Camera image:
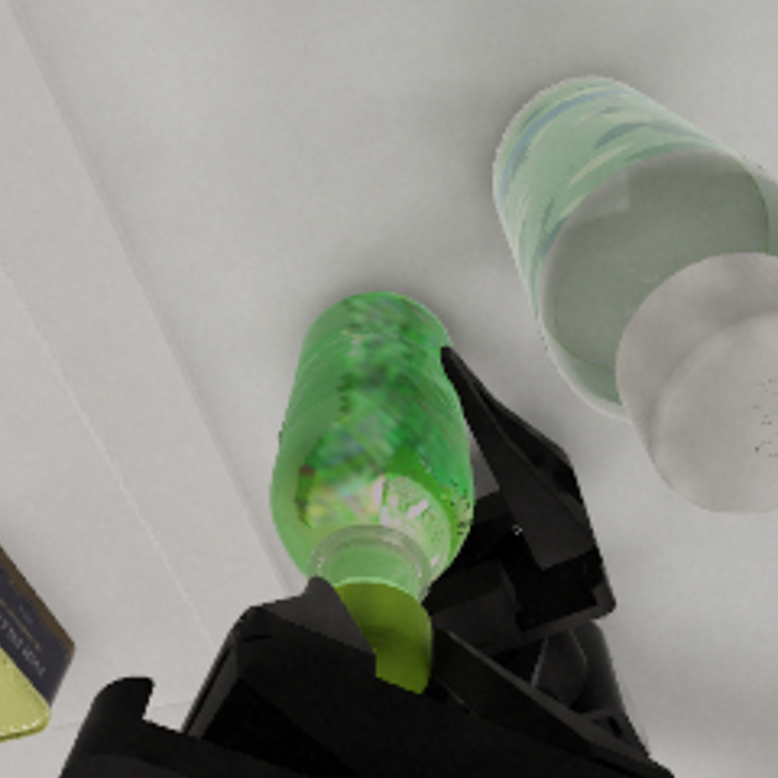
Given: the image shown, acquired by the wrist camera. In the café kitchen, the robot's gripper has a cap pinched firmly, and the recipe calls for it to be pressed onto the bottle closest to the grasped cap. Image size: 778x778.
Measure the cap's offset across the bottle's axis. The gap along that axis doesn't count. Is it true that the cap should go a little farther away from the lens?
Yes
